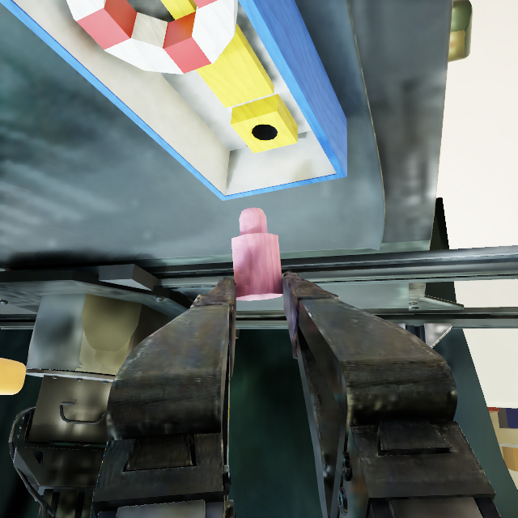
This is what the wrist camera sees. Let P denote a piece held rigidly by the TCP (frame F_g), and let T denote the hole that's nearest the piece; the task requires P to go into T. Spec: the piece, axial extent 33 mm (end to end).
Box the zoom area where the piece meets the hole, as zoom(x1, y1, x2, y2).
zoom(110, 20, 420, 330)
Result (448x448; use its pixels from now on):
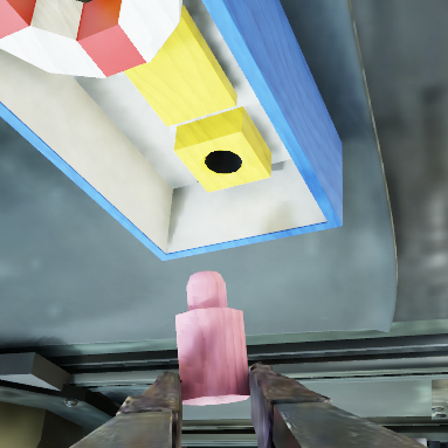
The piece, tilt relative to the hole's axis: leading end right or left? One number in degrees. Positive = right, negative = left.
-9
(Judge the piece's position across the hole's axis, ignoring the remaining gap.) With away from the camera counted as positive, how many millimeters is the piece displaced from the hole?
-8 mm
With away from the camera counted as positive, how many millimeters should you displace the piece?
8 mm
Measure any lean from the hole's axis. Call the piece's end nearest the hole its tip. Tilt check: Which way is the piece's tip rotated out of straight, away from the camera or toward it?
The tip is rotated 9° toward the camera.
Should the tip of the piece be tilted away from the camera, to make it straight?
Yes
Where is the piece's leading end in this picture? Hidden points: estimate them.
(205, 275)
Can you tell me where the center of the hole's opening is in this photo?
(223, 164)
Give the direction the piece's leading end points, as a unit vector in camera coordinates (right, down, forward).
[-0.08, -0.98, 0.21]
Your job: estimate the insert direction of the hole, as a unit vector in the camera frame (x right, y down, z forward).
[0.07, -0.93, 0.36]
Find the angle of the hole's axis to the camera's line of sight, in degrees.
52 degrees
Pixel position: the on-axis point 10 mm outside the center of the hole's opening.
(221, 192)
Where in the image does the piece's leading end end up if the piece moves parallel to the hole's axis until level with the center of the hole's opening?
(215, 146)
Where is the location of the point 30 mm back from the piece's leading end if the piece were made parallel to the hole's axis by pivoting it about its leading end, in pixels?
(196, 384)
